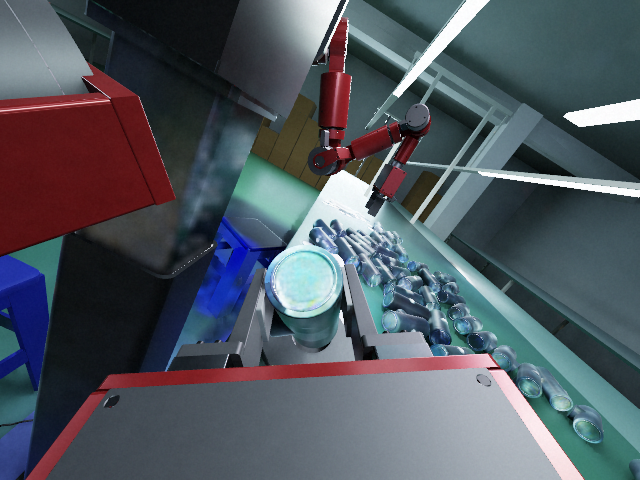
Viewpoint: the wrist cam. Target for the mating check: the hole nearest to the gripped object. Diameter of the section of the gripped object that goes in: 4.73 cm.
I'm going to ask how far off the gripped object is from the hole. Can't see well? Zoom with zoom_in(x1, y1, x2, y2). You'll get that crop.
zoom_in(220, 240, 370, 390)
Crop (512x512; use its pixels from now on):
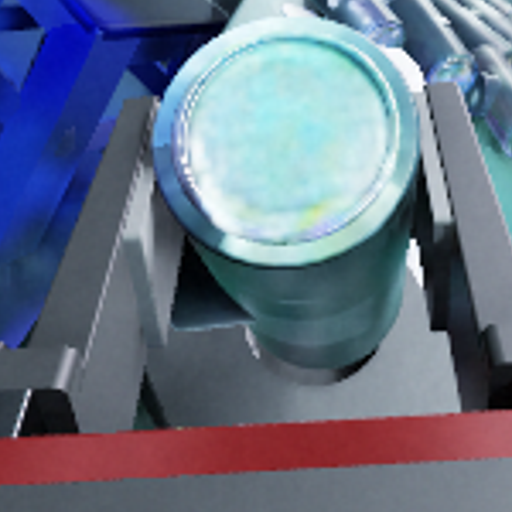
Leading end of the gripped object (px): (321,281)
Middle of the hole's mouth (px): (316,307)
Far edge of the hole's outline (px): (297,239)
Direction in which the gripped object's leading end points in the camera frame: [0.04, 0.53, 0.85]
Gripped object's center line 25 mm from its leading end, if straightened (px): (314,252)
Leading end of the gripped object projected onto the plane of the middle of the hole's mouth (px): (331,322)
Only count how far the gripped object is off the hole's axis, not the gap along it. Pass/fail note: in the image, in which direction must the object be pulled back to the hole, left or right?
Left
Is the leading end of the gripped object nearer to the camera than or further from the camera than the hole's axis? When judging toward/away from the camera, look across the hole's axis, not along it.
Nearer
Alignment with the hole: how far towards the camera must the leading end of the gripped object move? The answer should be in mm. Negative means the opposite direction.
-6.0
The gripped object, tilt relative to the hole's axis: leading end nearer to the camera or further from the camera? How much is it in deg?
Further, 3°
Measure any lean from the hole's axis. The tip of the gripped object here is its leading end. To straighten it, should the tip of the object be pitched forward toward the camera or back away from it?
The tip should be pitched forward toward the camera.
